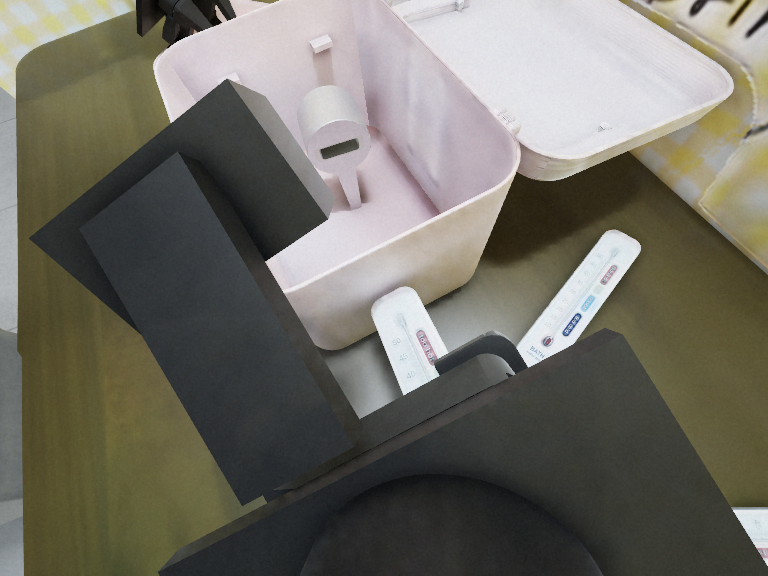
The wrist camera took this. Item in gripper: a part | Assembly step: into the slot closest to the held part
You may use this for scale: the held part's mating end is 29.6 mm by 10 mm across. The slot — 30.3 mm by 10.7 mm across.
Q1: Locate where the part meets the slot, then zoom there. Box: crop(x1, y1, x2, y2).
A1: crop(170, 30, 560, 420)
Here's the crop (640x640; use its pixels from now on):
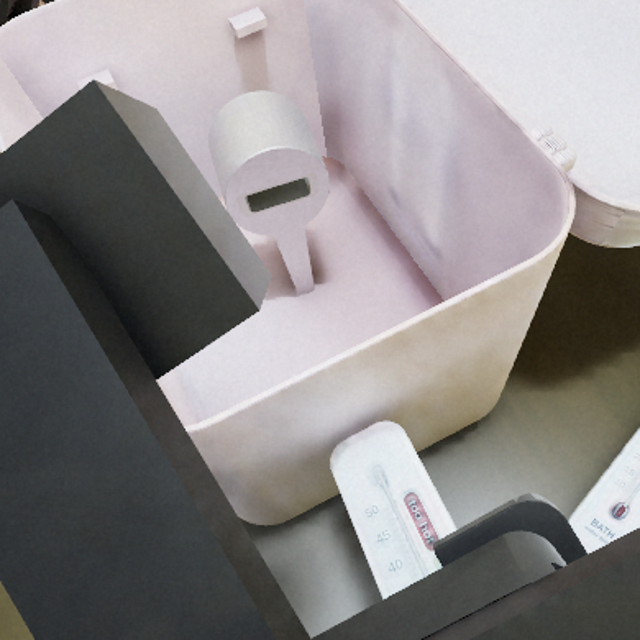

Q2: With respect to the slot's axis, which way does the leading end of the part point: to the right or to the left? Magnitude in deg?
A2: Left, 5°

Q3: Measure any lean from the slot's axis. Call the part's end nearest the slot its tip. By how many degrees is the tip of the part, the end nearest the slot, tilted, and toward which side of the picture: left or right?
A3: 5° to the left

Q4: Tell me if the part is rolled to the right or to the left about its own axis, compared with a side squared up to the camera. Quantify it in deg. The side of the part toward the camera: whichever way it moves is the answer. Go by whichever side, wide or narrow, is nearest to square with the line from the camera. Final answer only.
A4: Left, 6°

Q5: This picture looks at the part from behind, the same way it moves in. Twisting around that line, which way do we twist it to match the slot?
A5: Clockwise.

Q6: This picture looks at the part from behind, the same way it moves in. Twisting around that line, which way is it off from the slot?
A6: Counterclockwise.

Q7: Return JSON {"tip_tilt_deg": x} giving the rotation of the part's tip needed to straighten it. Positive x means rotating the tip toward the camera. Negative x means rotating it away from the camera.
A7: {"tip_tilt_deg": 13}

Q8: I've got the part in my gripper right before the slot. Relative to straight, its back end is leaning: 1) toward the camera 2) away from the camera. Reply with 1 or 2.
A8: 1

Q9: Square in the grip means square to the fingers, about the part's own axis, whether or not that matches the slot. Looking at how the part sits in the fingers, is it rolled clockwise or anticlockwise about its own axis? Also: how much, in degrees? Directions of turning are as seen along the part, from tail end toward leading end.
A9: Clockwise, 5°
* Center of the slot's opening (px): (278, 195)
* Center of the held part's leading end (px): (362, 437)
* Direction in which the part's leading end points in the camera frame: [-0.33, -0.73, 0.60]
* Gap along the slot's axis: 126.2 mm
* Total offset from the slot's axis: 1.6 mm
